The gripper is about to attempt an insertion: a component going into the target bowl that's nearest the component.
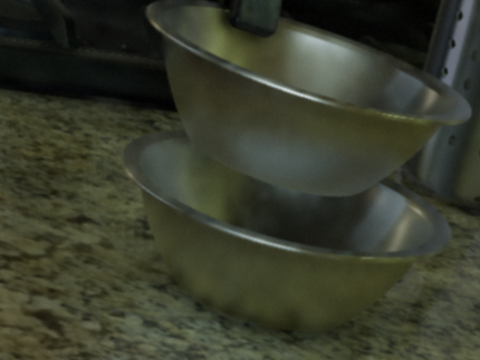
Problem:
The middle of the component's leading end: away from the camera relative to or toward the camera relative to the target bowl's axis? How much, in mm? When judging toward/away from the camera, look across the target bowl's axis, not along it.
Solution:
away, 4.9 mm
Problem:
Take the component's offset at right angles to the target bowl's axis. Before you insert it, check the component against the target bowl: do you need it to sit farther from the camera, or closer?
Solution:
Closer
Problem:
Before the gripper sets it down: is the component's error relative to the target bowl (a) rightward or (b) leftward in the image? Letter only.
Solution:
b
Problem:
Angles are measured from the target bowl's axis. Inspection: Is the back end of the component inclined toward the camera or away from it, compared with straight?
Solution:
The back end is inclined 2.9° away from the camera.
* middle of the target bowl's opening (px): (285, 190)
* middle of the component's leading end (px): (273, 163)
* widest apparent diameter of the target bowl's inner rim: 303 px
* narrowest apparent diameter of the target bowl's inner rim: 89 px
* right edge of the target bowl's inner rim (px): (435, 228)
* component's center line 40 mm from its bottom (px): (302, 76)
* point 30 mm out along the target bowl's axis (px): (302, 123)
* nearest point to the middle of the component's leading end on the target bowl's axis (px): (290, 171)
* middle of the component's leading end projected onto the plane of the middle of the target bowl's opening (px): (268, 182)
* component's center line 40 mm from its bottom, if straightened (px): (295, 75)
